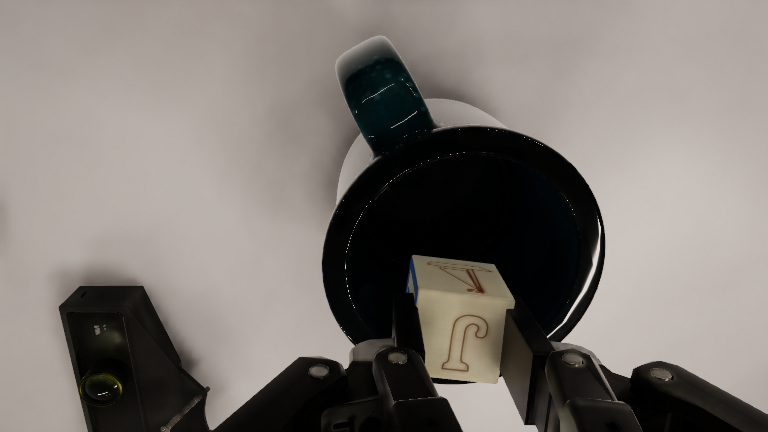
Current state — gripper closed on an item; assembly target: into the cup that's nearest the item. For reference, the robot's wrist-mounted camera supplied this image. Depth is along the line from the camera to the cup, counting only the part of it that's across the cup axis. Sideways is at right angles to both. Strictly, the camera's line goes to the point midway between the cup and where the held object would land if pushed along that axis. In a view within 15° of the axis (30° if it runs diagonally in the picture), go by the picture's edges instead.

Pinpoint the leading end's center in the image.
(446, 296)
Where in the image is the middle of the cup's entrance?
(465, 269)
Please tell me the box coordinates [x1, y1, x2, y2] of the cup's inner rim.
[348, 155, 581, 366]
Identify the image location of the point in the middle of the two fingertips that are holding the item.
(453, 320)
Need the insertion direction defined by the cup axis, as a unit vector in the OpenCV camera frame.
[-0.06, -0.36, 0.93]
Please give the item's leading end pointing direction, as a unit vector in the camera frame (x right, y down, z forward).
[-0.01, -0.28, 0.96]
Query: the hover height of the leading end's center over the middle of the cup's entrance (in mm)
5.2
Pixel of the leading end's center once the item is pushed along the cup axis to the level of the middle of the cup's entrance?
(444, 289)
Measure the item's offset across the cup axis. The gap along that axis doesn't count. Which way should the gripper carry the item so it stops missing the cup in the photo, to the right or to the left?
It should carry it to the right.
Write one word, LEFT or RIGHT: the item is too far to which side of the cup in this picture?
LEFT
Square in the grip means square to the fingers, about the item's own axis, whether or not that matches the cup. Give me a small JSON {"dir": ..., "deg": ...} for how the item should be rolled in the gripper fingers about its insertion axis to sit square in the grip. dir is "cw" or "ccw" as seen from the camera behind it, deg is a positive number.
{"dir": "ccw", "deg": 5}
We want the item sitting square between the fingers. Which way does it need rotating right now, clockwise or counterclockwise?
It needs rotating counterclockwise, by 5°.
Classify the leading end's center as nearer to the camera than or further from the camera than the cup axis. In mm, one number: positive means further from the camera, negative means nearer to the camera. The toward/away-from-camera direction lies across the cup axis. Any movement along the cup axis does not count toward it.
4.8
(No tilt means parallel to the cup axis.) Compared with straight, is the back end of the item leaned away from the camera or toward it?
Toward the camera
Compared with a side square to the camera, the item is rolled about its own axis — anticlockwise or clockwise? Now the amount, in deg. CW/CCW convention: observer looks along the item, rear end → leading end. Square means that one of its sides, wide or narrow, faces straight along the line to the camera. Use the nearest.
25 degrees clockwise
